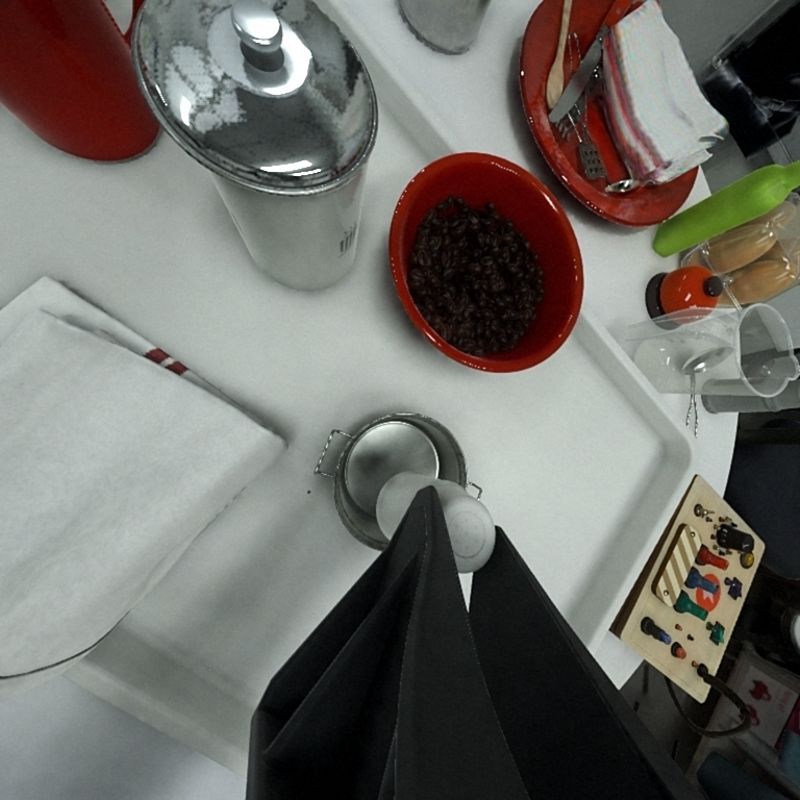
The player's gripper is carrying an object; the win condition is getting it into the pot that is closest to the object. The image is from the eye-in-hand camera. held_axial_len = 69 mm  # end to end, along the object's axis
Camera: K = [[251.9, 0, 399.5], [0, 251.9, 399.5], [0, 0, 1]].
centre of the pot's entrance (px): (405,482)
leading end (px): (410,507)
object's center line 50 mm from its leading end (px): (445,523)
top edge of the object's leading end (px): (407,471)
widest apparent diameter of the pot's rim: 139 px
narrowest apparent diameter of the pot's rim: 126 px
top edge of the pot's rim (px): (405,414)
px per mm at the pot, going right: 1.4
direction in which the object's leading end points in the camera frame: [-0.28, 0.24, 0.93]
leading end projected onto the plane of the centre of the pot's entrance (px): (403,498)
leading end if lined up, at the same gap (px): (412,489)
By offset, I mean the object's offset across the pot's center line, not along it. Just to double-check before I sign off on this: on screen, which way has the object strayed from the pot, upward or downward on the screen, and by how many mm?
Downward, 12 mm
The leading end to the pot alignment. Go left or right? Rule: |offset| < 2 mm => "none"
none
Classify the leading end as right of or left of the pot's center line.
left
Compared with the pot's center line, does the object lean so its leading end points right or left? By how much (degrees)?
left, 2 degrees
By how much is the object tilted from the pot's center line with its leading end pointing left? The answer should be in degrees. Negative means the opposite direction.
2
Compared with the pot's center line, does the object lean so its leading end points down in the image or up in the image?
down
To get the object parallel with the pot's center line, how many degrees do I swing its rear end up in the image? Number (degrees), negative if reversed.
-12
